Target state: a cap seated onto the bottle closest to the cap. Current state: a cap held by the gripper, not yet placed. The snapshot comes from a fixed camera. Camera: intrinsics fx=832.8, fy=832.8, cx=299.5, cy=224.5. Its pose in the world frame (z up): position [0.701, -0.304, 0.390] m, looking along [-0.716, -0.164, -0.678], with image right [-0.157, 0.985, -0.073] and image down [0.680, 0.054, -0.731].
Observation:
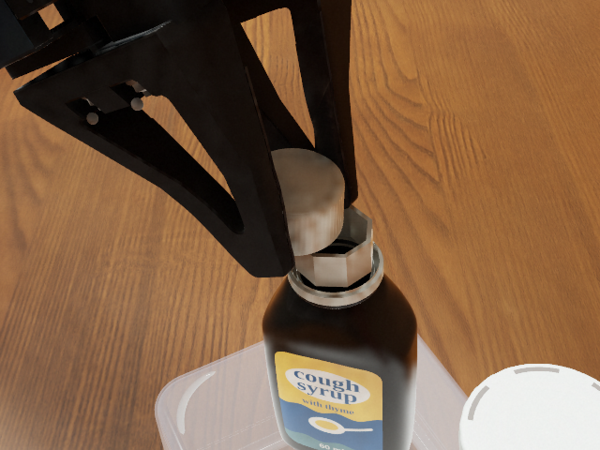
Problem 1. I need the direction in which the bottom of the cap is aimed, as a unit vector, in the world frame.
[-0.03, -0.09, -0.99]
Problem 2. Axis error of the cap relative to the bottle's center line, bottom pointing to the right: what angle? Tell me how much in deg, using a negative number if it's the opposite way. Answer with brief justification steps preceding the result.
Bottom at [292, 218]
10 mm back along its center line: [292, 194]
If it were straight, that would be at [289, 193]
The difference has a component of 3.0 px to the right
At about 3.5 px/mm, that's 3.0 / 3.5 = 0.9 mm
Its top leans asin(0.9 / 10) = 5° that way, so its bottom points to the left
=> -5
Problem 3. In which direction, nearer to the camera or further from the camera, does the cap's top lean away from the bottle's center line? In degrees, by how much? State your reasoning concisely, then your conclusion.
Bottom at [292, 218]
10 mm back along its center line: [292, 194]
If it were straight, that would be at [289, 193]
The difference has a component of 1.2 px nearer to the camera
At about 2.28 px/mm, that's 1.2 / 2.28 = 0.5 mm
Its top leans asin(0.5 / 10) = 3° that way, so its bottom points further from the camera
=> 3 deg nearer
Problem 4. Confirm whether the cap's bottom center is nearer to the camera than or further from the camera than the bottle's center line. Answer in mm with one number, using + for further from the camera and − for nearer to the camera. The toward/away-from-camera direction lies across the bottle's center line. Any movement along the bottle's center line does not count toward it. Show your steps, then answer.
Bottom at [292, 218], bottle at [332, 229]
Gap along the axis ≈ 3.9 mm
Pushed straight on, it lands at [293, 228]
Its miss has a component of 4.5 px further from the camera
Scale that way ≈ 2.31 px/mm
Offset = 4.5 / 2.31 = 1.9 mm
=> 1.9
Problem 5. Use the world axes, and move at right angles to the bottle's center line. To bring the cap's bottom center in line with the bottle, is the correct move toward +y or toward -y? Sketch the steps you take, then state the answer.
Move to the right ≈ 11.5 mm, along [-0.20, 0.98, 0.00]
Move further from the camera ≈ -2.0 mm, along [-0.98, -0.20, 0.00]
y: 11.5 × 0.98 + -2.0 × -0.2 = 11.7 mm
=> +y
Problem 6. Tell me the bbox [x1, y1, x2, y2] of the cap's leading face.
[242, 184, 343, 256]
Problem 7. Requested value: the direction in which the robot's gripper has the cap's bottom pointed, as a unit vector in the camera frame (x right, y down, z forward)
[-0.02, 0.70, 0.71]
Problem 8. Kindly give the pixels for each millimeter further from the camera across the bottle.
2.3
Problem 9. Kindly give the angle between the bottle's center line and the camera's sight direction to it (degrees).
47
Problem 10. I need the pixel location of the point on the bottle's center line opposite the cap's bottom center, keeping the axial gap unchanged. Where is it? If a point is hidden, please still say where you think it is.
[332, 220]
